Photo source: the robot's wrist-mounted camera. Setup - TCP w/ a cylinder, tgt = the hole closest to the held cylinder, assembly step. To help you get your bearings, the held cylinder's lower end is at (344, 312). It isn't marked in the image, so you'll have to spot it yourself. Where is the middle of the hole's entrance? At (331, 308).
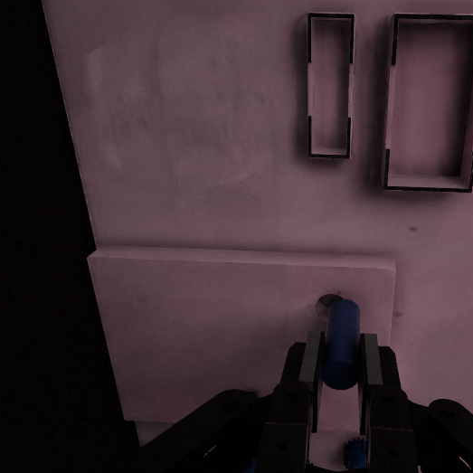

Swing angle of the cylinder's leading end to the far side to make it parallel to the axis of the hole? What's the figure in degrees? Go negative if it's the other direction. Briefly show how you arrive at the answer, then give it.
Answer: Leading end at (344, 312)
30 mm back along its center line: (342, 347)
If it were straight, that would be at (342, 348)
The difference has a component of 0.3 px to the near side
At about 1.95 px/mm, that's 0.3 / 1.95 = 0.2 mm
Its rear end leans asin(0.2 / 30) = 0° that way
=> 0
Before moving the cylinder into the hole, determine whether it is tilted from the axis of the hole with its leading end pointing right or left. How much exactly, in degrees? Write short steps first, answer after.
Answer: Leading end at (344, 312)
30 mm back along its center line: (342, 347)
If it were straight, that would be at (342, 348)
The difference has a component of 0.1 px right
At about 2.35 px/mm, that's 0.1 / 2.35 = 0.0 mm
Its rear end leans asin(0.0 / 30) = 0° that way
=> 0°
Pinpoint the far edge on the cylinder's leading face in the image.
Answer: (343, 325)
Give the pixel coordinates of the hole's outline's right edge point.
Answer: (347, 310)
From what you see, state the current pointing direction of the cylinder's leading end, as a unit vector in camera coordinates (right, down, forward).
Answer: [0.04, -0.43, 0.90]
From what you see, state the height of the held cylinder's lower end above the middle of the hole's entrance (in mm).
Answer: 5.3 mm
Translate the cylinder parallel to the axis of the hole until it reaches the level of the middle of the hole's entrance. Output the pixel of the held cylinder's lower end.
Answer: (344, 306)
